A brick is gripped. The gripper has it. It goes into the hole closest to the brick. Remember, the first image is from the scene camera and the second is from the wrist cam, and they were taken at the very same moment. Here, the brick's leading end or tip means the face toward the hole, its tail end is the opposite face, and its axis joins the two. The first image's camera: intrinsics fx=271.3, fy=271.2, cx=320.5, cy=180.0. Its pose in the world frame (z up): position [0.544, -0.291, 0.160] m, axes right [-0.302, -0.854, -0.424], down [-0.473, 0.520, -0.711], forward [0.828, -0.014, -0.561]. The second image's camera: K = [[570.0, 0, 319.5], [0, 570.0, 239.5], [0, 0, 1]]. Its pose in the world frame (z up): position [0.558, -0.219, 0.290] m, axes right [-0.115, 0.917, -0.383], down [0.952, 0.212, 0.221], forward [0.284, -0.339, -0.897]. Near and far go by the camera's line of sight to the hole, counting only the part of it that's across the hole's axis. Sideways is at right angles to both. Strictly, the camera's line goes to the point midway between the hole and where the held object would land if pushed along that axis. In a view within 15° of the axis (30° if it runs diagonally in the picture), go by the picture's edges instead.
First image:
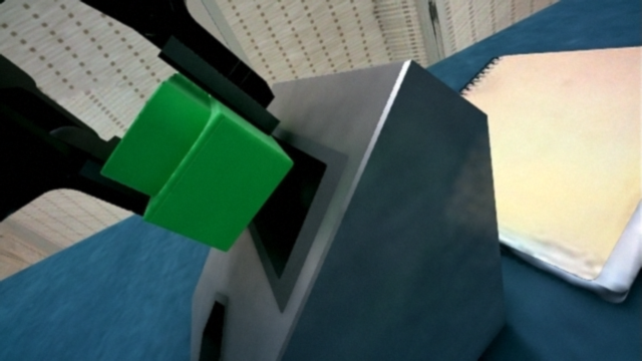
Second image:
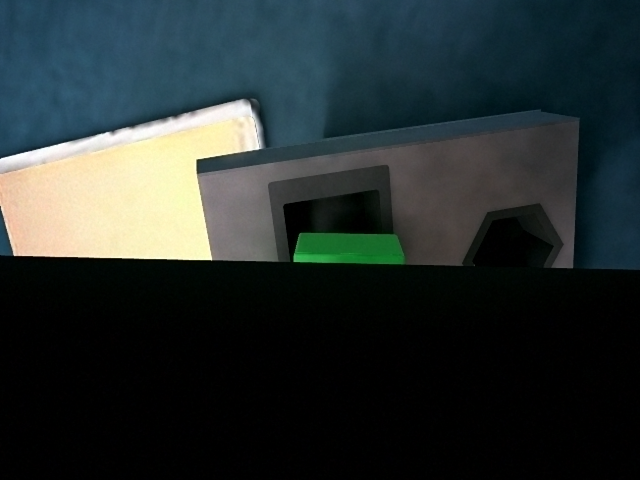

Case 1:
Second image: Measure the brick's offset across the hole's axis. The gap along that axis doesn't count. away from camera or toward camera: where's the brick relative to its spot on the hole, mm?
away from camera, 8.8 mm
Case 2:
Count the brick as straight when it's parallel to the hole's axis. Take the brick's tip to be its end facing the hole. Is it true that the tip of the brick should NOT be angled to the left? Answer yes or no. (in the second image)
no
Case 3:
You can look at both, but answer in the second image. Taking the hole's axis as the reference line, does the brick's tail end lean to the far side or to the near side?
Near side
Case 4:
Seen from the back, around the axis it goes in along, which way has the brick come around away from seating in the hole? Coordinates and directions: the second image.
Clockwise
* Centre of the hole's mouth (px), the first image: [272, 186]
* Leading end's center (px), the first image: [244, 168]
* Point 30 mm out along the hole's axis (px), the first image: [182, 159]
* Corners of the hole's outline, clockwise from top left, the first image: [268, 133], [327, 164], [279, 281], [242, 198]
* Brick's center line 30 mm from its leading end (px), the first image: [163, 120]
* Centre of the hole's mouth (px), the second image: [340, 285]
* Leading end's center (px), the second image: [345, 323]
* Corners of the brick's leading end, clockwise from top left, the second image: [298, 232], [397, 234], [388, 407], [298, 404]
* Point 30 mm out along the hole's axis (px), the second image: [364, 323]
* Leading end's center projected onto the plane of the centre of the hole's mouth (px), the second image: [339, 312]
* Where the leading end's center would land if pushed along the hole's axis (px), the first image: [267, 175]
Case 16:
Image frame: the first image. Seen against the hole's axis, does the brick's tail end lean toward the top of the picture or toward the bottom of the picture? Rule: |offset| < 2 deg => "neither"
Up
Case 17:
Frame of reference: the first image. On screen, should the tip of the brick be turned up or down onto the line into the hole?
up
